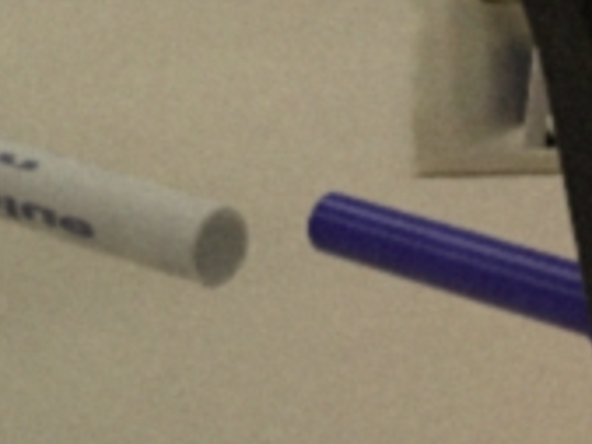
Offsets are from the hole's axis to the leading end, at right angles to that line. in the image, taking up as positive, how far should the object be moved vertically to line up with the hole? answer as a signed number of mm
-6 mm
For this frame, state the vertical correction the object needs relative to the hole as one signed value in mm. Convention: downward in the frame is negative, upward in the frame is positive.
-6 mm
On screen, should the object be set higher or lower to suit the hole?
lower
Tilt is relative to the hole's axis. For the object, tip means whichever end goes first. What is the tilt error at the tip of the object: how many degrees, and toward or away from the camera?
2.6° away from the camera
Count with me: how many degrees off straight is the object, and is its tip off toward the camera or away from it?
2.6 degrees, away from the camera.
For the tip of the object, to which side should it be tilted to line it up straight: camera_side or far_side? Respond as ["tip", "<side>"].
["tip", "camera_side"]
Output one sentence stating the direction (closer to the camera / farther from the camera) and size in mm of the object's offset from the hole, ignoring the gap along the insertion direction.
The object is 3 mm closer to the camera.
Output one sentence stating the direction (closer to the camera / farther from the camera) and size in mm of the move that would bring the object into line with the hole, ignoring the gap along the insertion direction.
Move it 3 mm farther from the camera.
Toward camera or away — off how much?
3 mm toward the camera.
